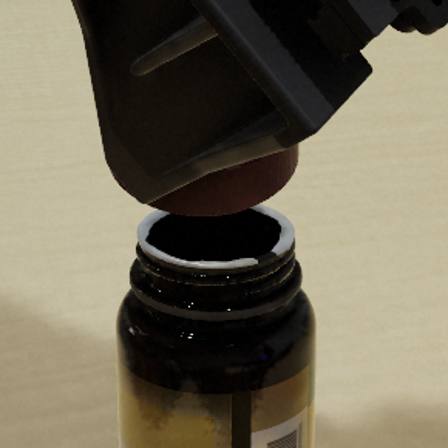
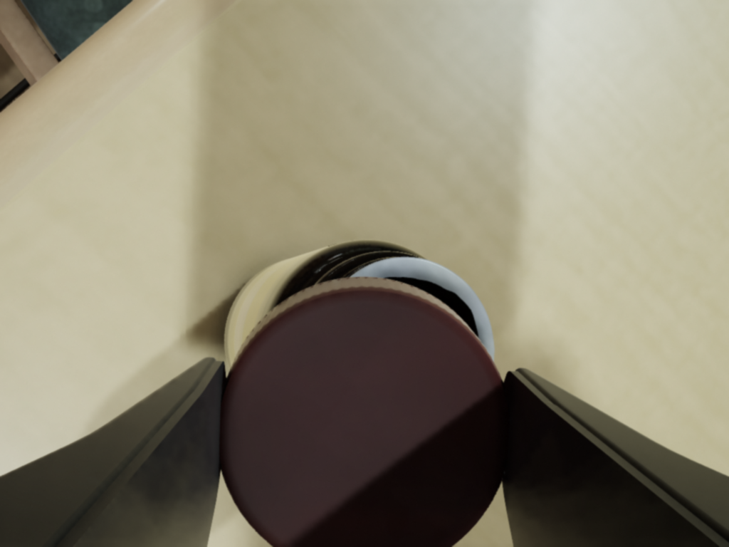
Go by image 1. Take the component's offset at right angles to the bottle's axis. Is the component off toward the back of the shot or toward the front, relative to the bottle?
Toward the front
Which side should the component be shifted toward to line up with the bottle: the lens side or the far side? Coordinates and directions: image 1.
the far side
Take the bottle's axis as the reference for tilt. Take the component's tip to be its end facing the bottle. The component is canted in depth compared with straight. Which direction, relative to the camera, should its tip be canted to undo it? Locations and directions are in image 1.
Toward the camera
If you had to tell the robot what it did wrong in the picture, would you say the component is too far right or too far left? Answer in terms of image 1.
I'd say it's too far left.
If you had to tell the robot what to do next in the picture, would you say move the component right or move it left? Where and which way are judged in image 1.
I'd say move it right.
